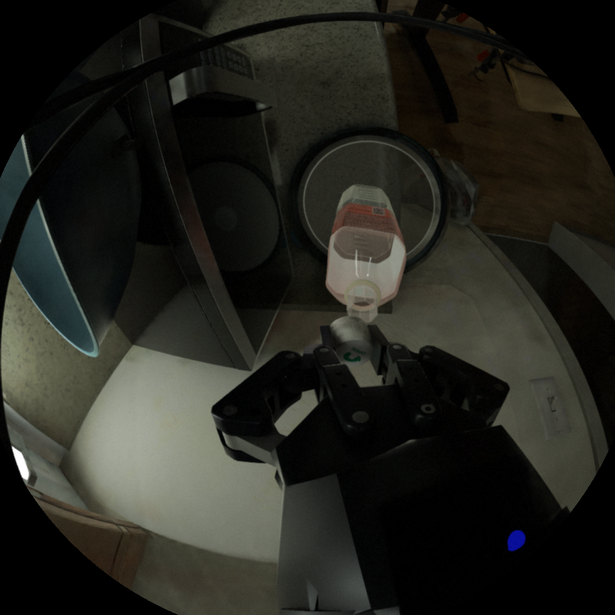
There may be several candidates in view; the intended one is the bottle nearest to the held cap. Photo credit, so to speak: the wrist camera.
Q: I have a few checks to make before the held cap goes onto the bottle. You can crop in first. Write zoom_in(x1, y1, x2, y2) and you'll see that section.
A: zoom_in(280, 260, 390, 370)
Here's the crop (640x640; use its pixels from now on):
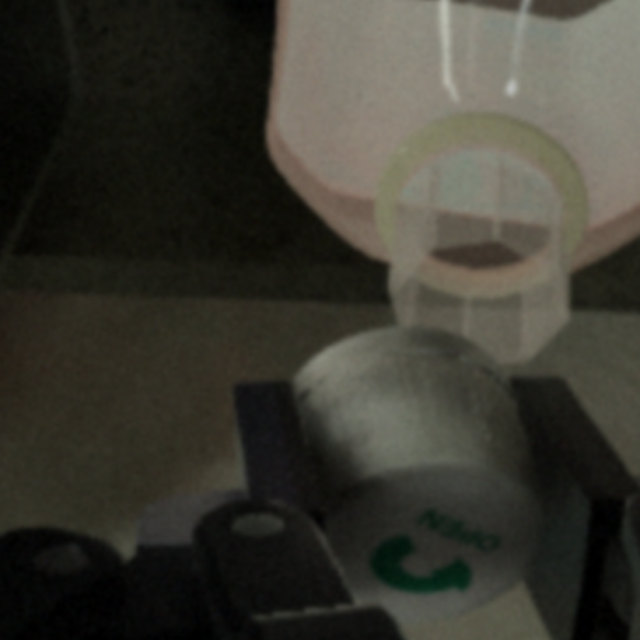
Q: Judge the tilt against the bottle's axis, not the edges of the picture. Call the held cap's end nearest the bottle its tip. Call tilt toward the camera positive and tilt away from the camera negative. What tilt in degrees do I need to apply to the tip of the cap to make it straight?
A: +3°
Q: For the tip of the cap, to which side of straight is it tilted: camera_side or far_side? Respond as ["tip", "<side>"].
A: ["tip", "far_side"]
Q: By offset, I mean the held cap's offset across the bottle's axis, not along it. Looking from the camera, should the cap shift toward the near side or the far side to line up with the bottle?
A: Near side
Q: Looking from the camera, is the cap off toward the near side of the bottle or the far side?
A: Far side
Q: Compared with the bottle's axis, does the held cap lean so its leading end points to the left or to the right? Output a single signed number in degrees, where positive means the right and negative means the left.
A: -13
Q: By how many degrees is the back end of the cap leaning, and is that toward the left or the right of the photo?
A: 13°, toward the right.
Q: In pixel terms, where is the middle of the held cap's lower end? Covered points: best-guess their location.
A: (392, 416)
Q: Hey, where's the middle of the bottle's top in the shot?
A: (479, 304)
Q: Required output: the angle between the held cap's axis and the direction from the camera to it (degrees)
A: 45
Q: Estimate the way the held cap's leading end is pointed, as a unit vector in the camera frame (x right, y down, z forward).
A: [-0.01, -0.61, 0.79]
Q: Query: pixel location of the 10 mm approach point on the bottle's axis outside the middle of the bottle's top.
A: (476, 355)
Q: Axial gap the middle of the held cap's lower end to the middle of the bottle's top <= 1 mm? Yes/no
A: no
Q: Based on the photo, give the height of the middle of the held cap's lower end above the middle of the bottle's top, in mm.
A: 18.2
